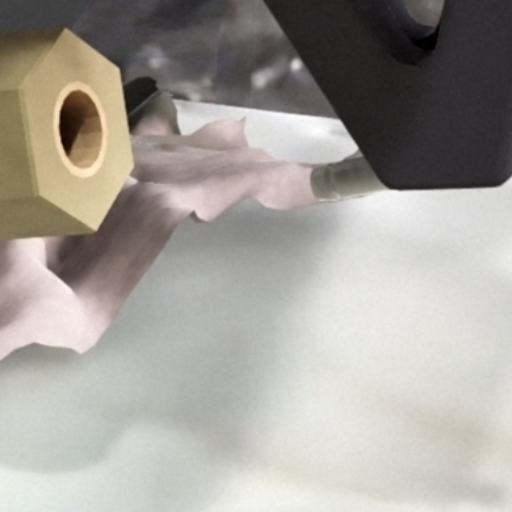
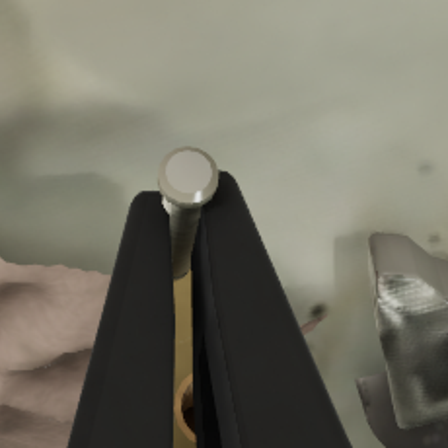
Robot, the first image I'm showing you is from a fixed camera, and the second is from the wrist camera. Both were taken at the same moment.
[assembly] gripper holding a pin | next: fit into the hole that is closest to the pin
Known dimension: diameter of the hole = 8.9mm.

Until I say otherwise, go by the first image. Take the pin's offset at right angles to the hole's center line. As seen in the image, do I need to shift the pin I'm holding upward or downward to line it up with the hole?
upward
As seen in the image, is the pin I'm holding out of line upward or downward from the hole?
downward
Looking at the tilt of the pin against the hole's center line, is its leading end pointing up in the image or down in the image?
down
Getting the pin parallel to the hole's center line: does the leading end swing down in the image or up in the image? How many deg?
5 degrees up
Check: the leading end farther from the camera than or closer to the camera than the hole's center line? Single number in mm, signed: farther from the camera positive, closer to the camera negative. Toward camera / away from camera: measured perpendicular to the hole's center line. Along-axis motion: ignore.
9.2
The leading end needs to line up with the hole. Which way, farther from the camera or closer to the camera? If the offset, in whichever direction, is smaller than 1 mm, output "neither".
closer
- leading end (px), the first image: [317, 184]
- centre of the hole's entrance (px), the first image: [80, 129]
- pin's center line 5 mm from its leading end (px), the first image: [357, 176]
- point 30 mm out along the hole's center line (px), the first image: [318, 103]
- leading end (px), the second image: [173, 266]
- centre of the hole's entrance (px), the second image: [213, 406]
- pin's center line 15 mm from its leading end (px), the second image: [180, 225]
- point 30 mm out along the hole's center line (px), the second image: [240, 339]
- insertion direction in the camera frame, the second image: [-0.08, 0.55, 0.83]
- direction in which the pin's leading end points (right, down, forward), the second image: [-0.07, 0.47, 0.88]
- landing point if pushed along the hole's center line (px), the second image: [163, 331]
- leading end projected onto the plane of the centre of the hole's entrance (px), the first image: [130, 201]
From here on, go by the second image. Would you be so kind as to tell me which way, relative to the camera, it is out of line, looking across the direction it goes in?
Away from the camera
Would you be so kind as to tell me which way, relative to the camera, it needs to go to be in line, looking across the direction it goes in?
Toward the camera
